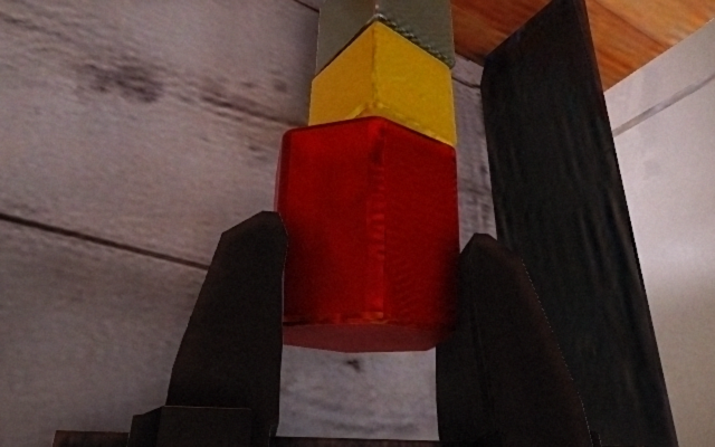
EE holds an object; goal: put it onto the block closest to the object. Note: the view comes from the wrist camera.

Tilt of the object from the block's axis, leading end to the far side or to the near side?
Near side
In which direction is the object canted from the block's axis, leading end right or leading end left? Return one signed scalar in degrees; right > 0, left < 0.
1
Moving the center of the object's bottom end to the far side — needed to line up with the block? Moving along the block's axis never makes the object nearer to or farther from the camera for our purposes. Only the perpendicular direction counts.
Yes
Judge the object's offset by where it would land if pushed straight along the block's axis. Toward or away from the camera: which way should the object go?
Away from the camera
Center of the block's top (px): (380, 153)
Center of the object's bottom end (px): (363, 159)
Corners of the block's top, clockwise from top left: (305, 158), (373, 103), (456, 148), (385, 194)
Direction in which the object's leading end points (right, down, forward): [0.02, -0.94, 0.34]
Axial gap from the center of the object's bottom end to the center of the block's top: 15.0 mm
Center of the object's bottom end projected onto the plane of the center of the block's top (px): (363, 108)
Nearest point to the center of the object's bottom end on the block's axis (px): (380, 201)
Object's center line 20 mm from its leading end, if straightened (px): (361, 236)
